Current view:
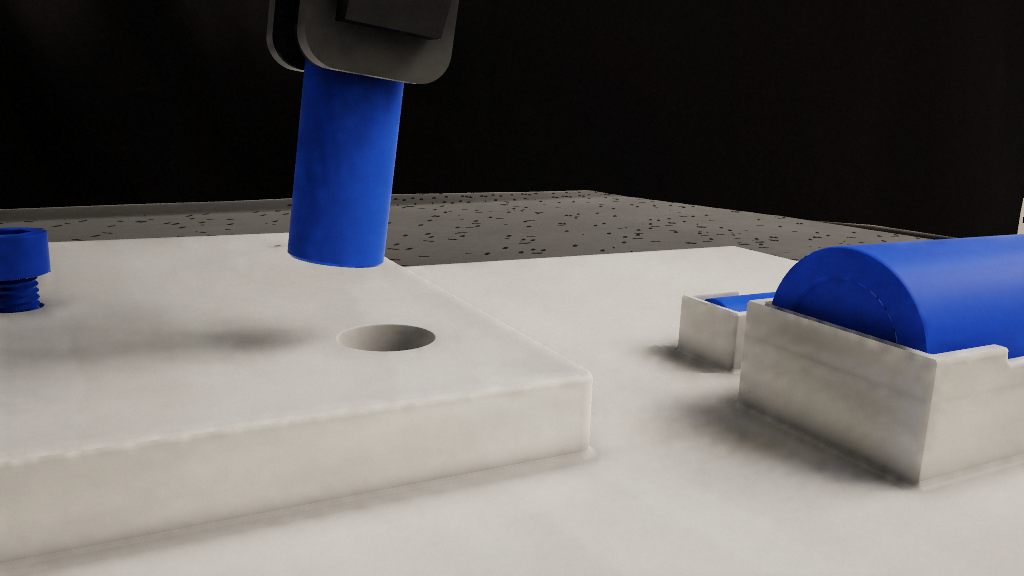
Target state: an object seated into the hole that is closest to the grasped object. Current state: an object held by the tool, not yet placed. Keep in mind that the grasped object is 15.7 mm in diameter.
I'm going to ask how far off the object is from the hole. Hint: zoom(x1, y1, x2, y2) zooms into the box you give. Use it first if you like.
zoom(30, 0, 450, 420)
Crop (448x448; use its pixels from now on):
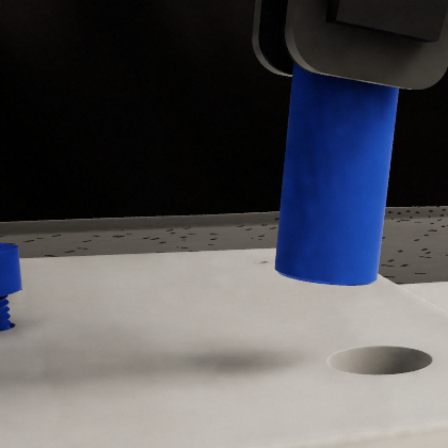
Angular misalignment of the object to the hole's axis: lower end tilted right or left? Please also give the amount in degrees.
7° left
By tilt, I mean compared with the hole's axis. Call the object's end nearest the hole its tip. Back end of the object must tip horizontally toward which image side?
Left
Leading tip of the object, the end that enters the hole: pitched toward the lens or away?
Toward the lens
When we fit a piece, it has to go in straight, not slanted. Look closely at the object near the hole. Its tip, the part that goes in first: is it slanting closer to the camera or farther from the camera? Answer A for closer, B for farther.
A
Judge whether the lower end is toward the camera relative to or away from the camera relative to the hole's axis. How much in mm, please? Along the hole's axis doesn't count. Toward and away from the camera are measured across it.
2.4 mm toward
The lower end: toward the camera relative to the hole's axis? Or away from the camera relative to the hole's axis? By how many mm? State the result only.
2.4 mm toward
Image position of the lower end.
(326, 276)
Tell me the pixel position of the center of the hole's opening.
(380, 359)
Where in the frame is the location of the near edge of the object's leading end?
(324, 284)
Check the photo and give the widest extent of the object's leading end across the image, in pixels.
103
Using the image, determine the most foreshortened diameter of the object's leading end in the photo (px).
16
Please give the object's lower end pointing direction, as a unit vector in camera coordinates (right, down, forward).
[-0.14, 0.98, 0.17]
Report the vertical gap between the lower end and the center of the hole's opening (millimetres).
14.3
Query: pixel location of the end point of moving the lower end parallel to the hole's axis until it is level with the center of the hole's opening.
(327, 364)
